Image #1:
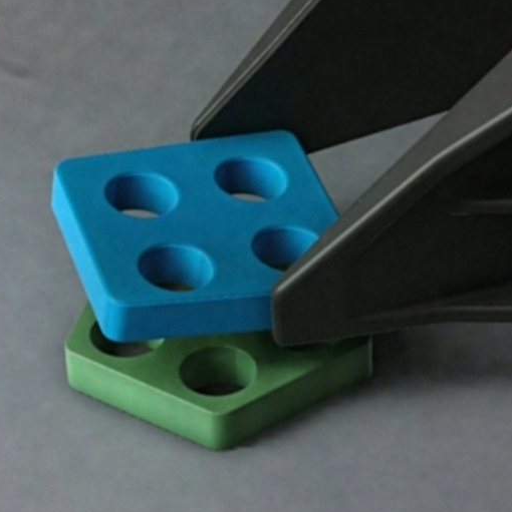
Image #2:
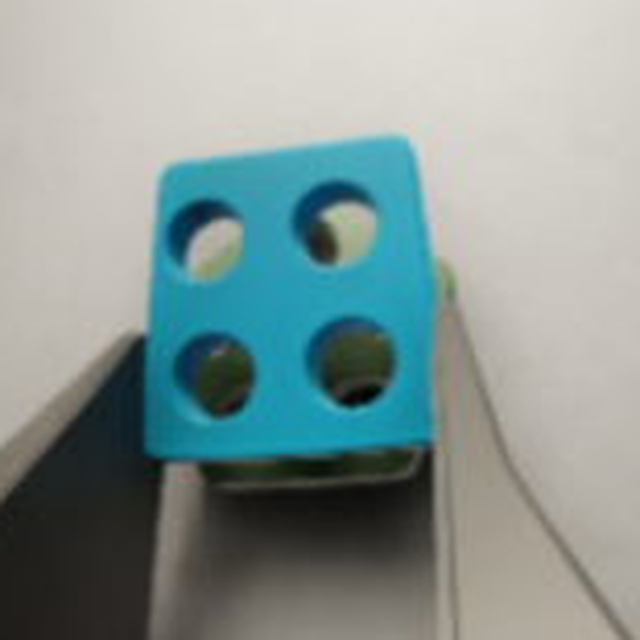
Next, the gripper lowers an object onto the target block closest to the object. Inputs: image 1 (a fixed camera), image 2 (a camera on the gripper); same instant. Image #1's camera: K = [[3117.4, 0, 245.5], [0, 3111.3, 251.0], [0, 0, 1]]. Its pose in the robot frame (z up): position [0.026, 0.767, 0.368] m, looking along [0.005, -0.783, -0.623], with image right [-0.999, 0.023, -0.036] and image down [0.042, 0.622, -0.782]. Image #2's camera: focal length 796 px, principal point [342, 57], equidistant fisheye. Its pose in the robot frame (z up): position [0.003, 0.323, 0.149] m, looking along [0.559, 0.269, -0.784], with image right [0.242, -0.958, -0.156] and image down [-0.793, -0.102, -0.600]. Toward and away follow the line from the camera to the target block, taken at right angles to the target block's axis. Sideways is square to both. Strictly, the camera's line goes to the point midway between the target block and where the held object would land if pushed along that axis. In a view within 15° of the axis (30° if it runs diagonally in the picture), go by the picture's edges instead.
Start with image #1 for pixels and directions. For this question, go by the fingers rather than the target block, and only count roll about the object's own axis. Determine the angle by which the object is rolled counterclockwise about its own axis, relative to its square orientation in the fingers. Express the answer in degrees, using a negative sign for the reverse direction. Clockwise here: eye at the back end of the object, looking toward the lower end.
0.3
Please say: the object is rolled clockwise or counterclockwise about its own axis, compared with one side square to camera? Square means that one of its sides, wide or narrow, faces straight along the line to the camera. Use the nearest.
Counterclockwise
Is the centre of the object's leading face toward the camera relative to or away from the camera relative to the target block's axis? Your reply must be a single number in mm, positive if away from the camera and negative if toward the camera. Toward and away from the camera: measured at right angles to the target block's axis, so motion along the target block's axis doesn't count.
1.2
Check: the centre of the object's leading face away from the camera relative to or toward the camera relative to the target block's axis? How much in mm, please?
1.2 mm away
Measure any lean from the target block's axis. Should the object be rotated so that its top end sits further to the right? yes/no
no
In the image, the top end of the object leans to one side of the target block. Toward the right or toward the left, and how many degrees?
Toward the right, 8.1°
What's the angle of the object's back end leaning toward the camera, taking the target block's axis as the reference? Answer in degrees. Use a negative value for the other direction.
1.3
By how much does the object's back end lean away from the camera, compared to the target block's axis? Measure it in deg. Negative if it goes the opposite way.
-1.3
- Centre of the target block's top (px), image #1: [218, 312]
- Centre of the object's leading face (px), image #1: [203, 257]
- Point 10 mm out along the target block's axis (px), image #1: [215, 266]
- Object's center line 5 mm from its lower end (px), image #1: [206, 234]
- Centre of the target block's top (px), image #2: [300, 340]
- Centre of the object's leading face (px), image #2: [296, 307]
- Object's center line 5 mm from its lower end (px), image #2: [287, 299]
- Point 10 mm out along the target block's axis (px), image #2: [287, 320]
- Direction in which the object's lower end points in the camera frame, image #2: [0.21, 0.48, 0.85]
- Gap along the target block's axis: 11.1 mm
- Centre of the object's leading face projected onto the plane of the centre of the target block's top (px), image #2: [311, 329]
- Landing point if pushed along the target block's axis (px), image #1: [206, 308]
